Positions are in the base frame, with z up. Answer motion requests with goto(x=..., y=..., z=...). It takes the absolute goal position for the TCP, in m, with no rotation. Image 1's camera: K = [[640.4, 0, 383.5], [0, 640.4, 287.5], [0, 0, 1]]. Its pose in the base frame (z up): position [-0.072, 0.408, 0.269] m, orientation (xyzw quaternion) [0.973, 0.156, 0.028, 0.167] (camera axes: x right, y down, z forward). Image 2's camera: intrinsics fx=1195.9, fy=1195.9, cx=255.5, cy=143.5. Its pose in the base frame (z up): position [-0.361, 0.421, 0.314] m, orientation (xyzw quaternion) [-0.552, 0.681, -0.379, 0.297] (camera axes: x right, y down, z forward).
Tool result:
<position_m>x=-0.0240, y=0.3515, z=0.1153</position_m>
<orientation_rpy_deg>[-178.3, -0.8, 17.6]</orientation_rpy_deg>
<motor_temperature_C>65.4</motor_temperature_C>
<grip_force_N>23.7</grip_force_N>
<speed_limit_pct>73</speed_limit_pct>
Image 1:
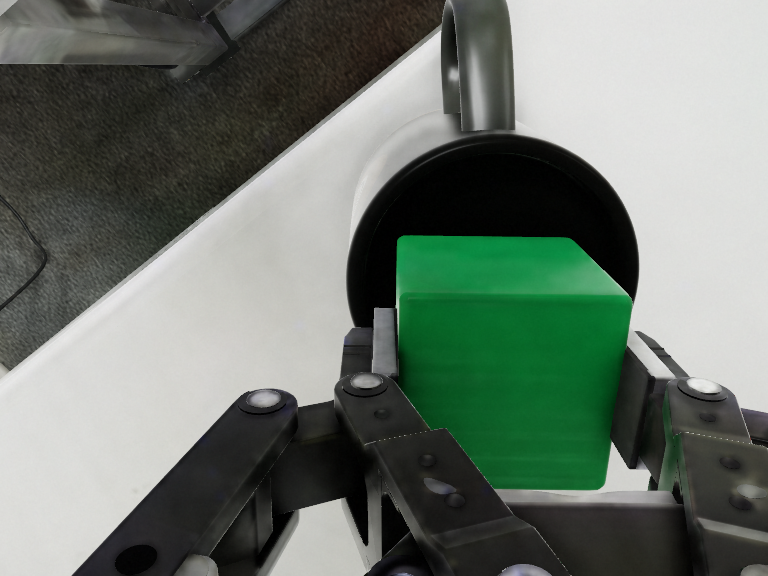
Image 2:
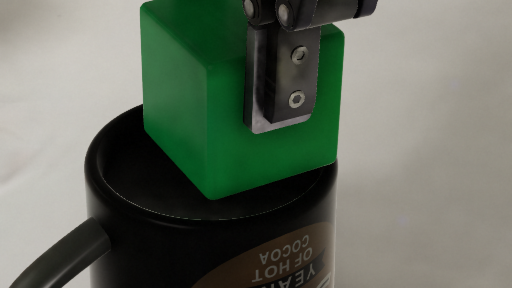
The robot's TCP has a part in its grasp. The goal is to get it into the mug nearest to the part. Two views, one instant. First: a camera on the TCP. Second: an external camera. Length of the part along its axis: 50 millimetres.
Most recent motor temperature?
65.4 C

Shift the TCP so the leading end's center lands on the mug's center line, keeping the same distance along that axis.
goto(x=-0.0229, y=0.3608, z=0.1153)
